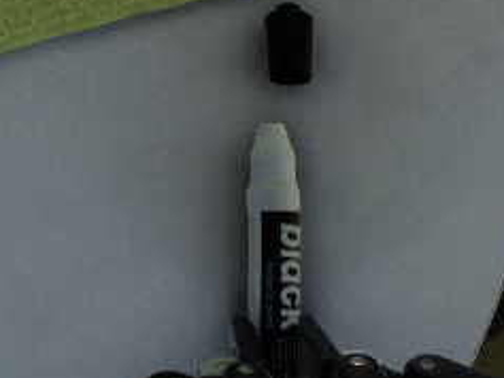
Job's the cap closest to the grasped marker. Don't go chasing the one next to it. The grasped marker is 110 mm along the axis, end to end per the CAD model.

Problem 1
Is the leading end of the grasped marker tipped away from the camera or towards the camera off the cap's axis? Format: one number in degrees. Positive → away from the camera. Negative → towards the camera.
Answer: -2
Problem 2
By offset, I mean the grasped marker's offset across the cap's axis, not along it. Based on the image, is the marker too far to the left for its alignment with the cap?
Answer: Yes
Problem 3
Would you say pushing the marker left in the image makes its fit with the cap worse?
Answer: Yes
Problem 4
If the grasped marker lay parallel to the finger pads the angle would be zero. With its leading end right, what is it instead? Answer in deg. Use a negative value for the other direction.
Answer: 0
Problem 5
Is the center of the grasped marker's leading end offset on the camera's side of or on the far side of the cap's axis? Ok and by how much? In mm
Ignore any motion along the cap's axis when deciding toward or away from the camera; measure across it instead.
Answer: Can't tell exactly from this view: probably between 12.0 mm to the camera's side and 2.0 mm to the camera's side. A closer look or another angle would help.
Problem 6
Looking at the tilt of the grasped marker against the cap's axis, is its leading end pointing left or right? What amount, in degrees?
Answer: 2 degrees left
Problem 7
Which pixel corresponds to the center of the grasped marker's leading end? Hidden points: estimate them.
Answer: (271, 125)
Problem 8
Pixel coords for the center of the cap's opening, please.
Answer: (290, 78)
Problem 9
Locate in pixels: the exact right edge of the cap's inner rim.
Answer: (311, 78)
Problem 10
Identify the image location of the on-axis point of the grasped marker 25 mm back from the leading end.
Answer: (273, 201)
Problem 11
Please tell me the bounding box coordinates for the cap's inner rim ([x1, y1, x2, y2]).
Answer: [269, 71, 311, 84]
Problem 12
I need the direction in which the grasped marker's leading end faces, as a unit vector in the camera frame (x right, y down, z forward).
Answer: [-0.01, -1.00, -0.02]
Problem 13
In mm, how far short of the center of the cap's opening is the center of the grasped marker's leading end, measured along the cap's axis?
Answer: 18.0 mm
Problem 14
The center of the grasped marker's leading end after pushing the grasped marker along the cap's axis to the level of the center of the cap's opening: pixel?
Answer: (271, 74)
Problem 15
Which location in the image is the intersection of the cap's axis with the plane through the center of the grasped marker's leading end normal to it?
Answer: (290, 128)
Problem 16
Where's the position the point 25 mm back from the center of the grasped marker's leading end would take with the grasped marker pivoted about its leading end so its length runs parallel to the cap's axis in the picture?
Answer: (270, 200)
